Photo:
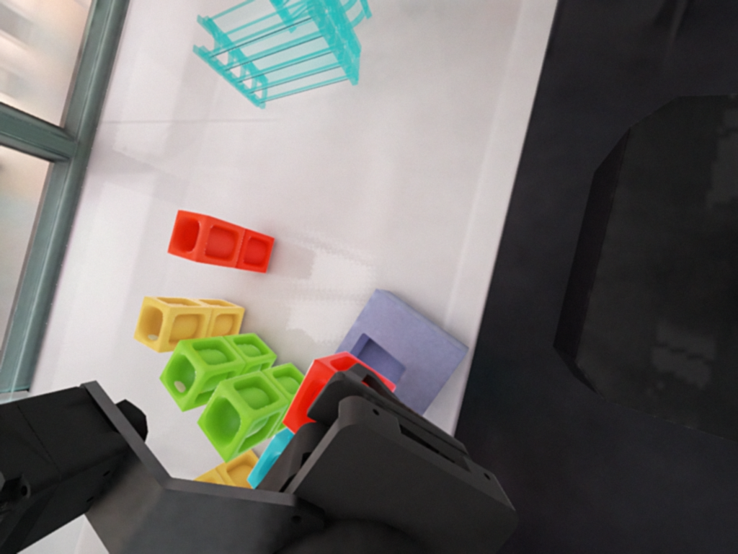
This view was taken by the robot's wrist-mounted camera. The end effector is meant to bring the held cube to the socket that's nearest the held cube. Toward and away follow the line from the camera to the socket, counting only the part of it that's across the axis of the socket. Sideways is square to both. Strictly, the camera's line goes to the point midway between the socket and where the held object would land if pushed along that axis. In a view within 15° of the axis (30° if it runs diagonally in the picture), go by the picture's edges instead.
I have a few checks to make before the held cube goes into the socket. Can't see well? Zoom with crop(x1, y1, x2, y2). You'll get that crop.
crop(300, 290, 480, 470)
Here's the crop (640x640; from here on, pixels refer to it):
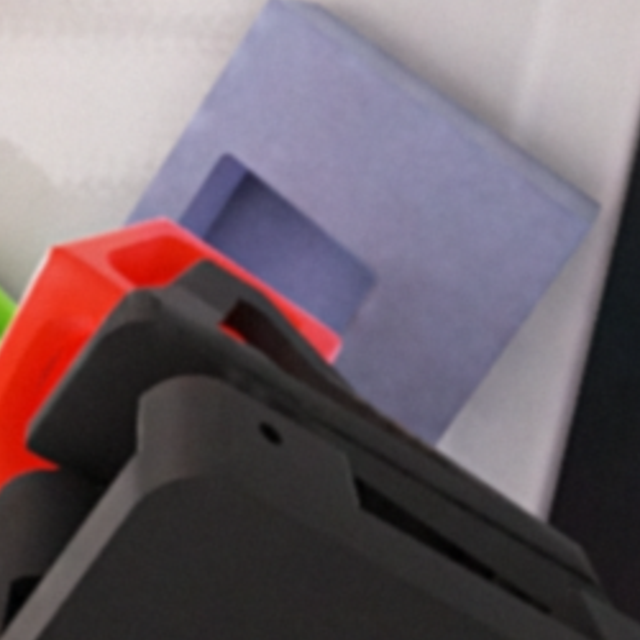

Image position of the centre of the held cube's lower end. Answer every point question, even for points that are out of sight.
(200, 369)

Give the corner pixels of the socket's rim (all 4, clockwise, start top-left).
(225, 148), (379, 275), (268, 435), (126, 301)

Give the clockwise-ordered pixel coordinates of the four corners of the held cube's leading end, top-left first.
(163, 213), (346, 338), (239, 538), (67, 398)

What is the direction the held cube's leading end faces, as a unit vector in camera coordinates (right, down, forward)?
[0.35, 0.13, 0.93]

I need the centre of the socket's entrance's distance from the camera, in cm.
24.5 cm

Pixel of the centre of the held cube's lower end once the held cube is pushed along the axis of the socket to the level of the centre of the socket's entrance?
(265, 327)

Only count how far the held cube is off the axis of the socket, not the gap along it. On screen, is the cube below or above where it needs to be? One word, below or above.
below

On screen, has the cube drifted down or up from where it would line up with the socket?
Down

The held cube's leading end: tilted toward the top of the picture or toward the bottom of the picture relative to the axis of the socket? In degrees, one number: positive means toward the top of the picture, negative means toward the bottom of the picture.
-0.3

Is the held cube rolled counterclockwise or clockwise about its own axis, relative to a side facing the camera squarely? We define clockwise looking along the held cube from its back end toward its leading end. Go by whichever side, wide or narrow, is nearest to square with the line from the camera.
counterclockwise

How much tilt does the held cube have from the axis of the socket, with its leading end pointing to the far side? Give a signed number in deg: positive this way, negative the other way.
2.6

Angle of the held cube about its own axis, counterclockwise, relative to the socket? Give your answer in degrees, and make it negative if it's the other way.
6.5
